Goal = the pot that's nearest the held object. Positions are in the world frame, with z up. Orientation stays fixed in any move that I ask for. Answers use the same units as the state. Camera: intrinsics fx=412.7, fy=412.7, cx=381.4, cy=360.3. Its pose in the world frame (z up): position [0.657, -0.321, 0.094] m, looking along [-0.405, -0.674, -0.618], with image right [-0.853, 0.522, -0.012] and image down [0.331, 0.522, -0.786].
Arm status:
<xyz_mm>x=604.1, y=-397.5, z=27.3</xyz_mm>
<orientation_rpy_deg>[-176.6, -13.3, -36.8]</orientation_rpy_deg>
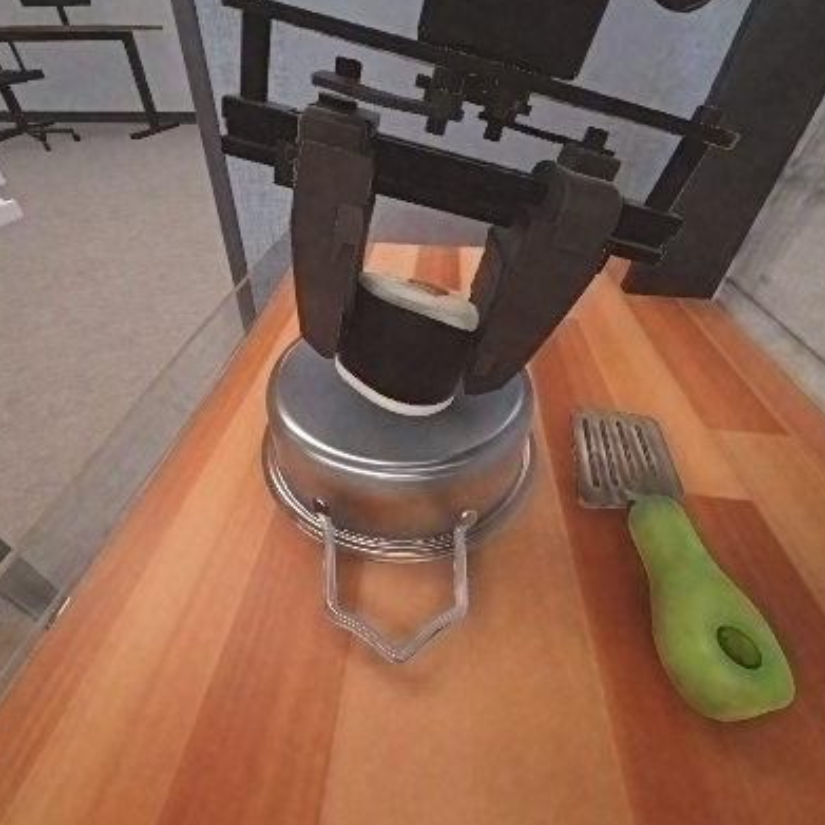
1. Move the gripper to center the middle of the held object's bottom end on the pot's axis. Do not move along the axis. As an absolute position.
x=594.0, y=-410.3, z=27.3
